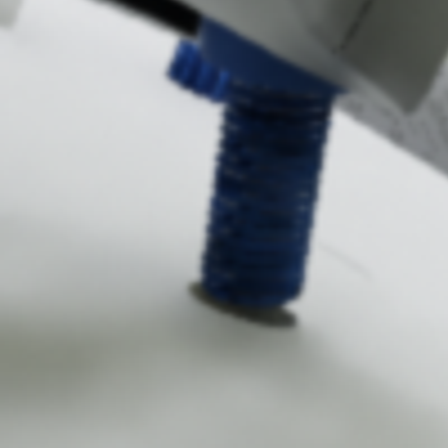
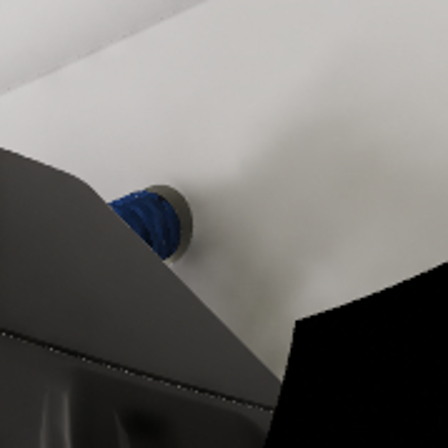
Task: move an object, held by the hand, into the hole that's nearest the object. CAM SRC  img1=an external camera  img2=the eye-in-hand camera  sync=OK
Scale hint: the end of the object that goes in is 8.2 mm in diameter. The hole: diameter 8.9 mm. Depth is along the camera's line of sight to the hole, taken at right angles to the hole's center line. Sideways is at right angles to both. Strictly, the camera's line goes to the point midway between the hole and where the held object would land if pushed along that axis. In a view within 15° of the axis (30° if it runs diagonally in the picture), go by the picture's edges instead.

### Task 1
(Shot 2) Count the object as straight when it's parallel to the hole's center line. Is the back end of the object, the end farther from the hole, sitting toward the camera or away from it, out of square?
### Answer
Toward the camera
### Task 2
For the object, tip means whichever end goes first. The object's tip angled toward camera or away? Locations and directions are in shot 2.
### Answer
away
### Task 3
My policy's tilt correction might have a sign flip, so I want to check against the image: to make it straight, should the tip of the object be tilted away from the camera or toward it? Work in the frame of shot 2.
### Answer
The tip should be tilted toward the camera.
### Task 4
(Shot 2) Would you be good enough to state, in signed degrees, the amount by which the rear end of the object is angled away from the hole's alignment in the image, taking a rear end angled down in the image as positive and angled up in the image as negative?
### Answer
+14°
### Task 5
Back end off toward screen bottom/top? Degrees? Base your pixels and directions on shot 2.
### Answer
Toward screen bottom, 14°
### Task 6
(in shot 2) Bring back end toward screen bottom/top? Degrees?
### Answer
Toward screen top, 14°
